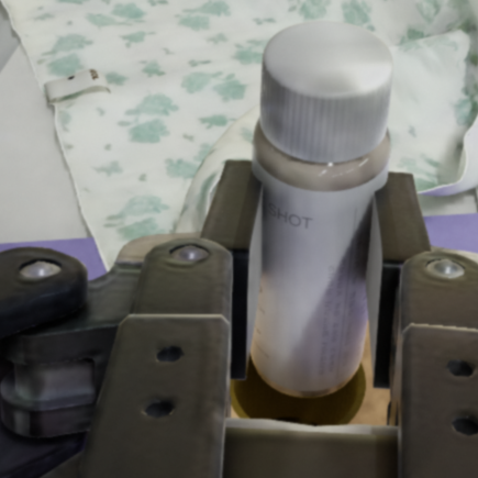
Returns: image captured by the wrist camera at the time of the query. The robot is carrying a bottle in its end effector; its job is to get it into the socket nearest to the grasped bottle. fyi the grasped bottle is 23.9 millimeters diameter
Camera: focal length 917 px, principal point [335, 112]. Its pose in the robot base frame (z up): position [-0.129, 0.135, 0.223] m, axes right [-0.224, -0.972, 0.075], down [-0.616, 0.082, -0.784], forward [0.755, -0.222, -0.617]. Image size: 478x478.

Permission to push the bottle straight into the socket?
No. Shift the bottle 1.6 mm left and 3.0 mm towards the camera. Then guide it straight in.

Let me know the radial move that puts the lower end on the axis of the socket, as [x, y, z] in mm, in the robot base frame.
[-2.5, 2.4, 0.0]

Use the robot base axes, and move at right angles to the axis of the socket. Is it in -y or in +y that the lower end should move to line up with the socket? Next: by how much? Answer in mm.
+y, 2.4 mm

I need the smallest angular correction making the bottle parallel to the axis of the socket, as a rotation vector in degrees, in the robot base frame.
[1, 1, 0]

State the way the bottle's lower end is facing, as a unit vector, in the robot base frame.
[0.01, -0.01, -1.00]
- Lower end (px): [306, 353]
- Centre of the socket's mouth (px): [296, 379]
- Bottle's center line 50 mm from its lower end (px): [319, 181]
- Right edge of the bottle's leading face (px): [360, 357]
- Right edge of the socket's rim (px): [358, 384]
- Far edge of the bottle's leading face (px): [309, 309]
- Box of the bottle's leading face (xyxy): [251, 309, 360, 401]
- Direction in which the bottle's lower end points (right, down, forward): [-0.07, 0.78, 0.63]
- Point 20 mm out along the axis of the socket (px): [301, 319]

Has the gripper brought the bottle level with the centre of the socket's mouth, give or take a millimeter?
No
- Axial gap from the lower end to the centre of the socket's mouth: 5.2 mm
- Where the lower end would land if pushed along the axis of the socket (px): [304, 368]
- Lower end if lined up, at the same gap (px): [297, 364]
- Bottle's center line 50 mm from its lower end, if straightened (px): [321, 179]
